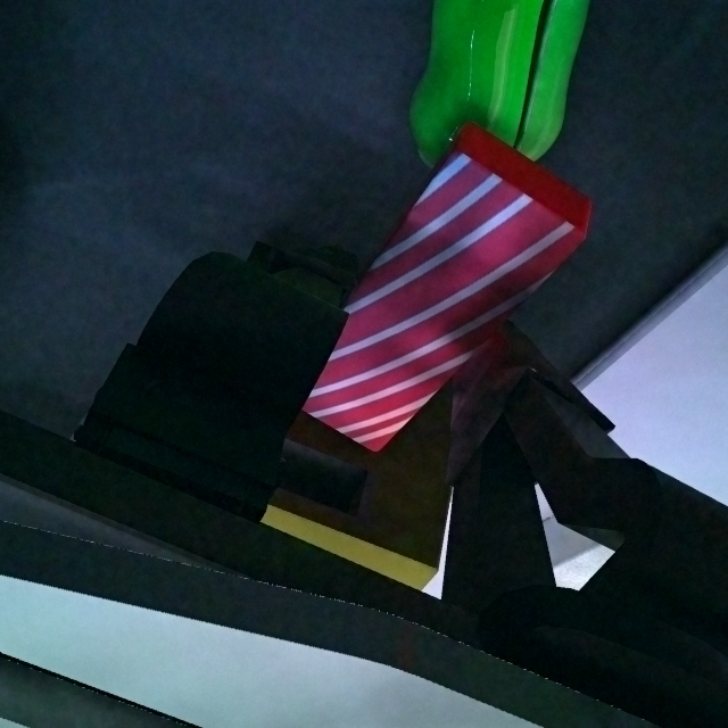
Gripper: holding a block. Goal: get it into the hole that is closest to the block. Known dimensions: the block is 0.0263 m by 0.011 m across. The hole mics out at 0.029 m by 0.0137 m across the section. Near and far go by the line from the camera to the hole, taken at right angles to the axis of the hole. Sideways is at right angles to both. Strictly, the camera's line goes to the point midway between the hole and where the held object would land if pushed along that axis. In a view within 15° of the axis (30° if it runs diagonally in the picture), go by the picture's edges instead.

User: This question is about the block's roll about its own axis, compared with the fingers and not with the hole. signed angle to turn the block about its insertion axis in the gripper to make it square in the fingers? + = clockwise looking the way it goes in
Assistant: -6°
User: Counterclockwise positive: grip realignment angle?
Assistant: +6°
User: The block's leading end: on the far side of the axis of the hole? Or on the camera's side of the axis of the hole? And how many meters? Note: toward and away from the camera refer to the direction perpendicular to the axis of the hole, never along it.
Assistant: 0.0098 m to the far side
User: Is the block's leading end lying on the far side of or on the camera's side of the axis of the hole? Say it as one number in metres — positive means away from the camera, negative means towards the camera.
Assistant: 0.0098
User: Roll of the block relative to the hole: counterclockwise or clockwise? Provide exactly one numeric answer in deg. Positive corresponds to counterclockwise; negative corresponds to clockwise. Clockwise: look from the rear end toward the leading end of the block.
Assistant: -5
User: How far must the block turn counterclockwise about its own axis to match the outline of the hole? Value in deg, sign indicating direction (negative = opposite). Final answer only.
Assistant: 5
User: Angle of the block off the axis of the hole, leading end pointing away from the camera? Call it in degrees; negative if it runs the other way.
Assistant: 1
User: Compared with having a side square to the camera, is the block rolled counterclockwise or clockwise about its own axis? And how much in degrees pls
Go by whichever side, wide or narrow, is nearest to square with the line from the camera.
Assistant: 12° counterclockwise
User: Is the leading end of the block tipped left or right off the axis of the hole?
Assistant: Left
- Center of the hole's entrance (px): (305, 471)
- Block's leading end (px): (335, 409)
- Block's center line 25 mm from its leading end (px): (384, 349)
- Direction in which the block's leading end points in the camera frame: [-0.44, 0.54, 0.72]
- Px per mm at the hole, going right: 4.3
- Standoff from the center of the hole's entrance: 0.0133 m
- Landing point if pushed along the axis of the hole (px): (318, 440)
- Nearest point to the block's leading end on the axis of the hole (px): (322, 440)
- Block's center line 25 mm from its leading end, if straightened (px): (371, 340)
